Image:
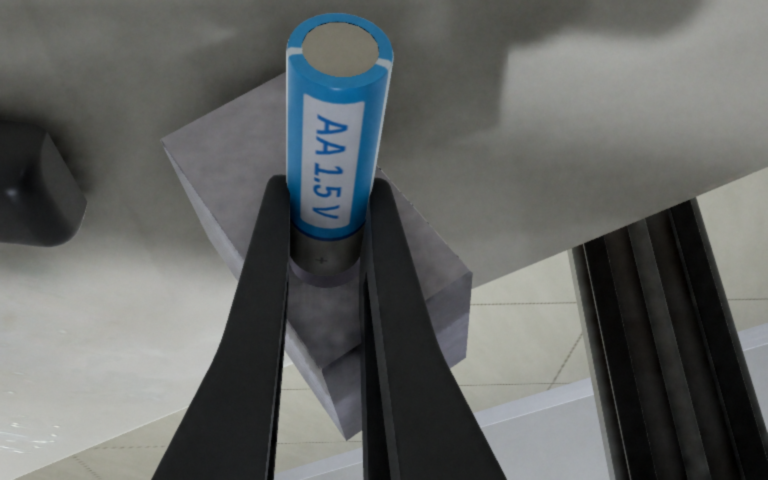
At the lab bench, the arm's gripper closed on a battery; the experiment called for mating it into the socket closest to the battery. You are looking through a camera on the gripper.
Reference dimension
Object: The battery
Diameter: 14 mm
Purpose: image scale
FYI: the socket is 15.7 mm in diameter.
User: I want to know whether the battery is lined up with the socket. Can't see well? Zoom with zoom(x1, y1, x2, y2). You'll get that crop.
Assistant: zoom(110, 20, 480, 390)
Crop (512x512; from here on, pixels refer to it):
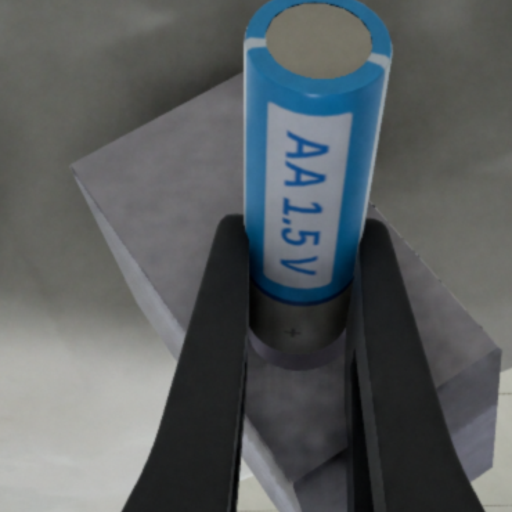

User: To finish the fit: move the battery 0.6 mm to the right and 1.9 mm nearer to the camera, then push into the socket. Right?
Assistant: No. That move goes the wrong way. Tilt the battery's tail end 10 deg to the left, pivoting on its leading end. Shift the battery 0.6 mm to the right and 1.9 mm further from the camera. Then push it straight in.
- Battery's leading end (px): (296, 315)
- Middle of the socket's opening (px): (303, 320)
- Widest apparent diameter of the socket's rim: 113 px
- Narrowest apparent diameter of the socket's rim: 95 px
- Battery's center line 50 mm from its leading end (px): (318, 39)
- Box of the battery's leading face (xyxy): [245, 272, 347, 360]
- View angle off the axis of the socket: 31 deg
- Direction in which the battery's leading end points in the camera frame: [-0.11, 0.53, 0.84]
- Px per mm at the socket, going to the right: 7.2
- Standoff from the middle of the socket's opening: 4.9 mm
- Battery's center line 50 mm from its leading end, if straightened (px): (228, 43)
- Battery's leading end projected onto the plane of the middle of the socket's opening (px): (301, 333)
